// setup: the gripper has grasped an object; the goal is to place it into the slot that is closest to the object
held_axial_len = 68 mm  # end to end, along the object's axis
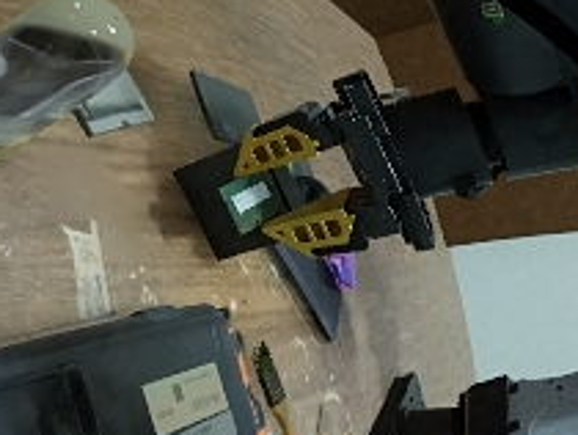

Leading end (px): [273, 188]
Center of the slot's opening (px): [272, 188]
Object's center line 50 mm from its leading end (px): [242, 205]
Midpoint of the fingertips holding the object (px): [250, 201]
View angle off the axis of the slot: 23°

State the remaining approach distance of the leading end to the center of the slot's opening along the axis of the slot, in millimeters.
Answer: Hard to tell from this far: roughly 0 to 39 mm. A closer look would help.
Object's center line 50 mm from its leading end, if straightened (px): [244, 203]

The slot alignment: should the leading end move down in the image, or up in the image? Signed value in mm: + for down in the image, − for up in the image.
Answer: 0.9

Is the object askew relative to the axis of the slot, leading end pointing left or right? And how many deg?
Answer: Right, 1°
